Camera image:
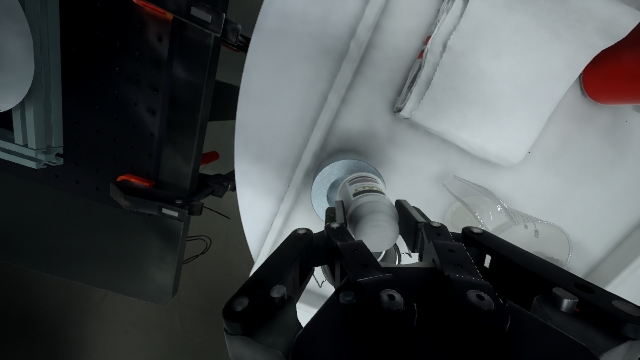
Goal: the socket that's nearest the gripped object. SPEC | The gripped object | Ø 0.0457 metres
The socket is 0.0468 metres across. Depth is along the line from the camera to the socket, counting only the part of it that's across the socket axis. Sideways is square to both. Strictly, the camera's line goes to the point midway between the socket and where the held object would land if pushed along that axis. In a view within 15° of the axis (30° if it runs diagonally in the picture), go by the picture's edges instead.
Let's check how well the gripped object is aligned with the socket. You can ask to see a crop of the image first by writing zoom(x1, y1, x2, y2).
zoom(280, 130, 420, 270)
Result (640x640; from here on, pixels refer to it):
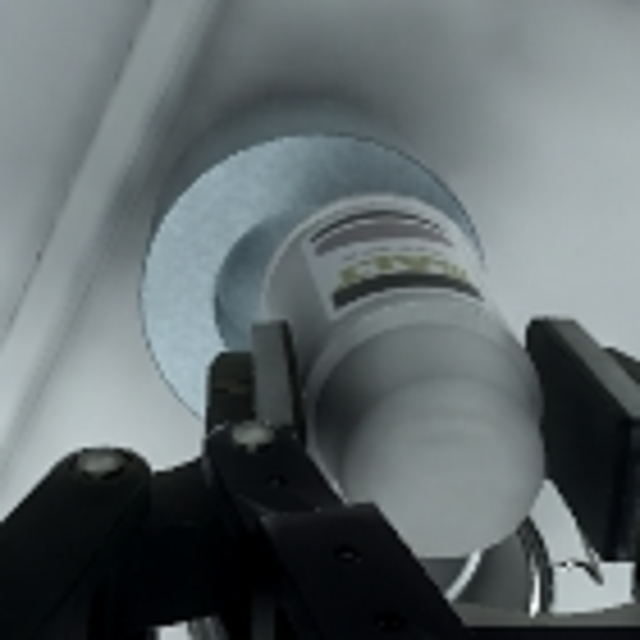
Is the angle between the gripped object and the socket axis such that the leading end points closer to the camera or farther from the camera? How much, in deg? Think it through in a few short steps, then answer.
Leading end at (370, 298)
50 mm back along its center line: (419, 415)
If it were straight, that would be at (421, 413)
The difference has a component of 0.8 px farther from the camera
At about 5.66 px/mm, that's 0.8 / 5.66 = 0.1 mm
Its tail end leans asin(0.1 / 50) = 0° that way
So: 0 degrees
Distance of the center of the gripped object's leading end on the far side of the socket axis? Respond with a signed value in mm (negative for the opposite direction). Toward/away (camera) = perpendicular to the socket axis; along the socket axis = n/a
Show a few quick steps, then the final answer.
Leading end at (370, 298), socket at (312, 302)
Gap along the axis ≈ 24.7 mm
Pushed straight in, it lands at (354, 259)
Its miss has a component of 27.3 px closer to the camera
Scale that way ≈ 4.0 px/mm
Offset = 27.3 / 4.0 = 6.8 mm
So: -6.8
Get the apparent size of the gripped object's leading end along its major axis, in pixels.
223
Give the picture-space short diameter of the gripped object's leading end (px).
203
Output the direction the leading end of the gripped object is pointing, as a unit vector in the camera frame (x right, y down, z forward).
[0.03, -0.30, 0.95]
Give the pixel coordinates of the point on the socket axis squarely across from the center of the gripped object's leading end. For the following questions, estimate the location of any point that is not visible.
(323, 345)
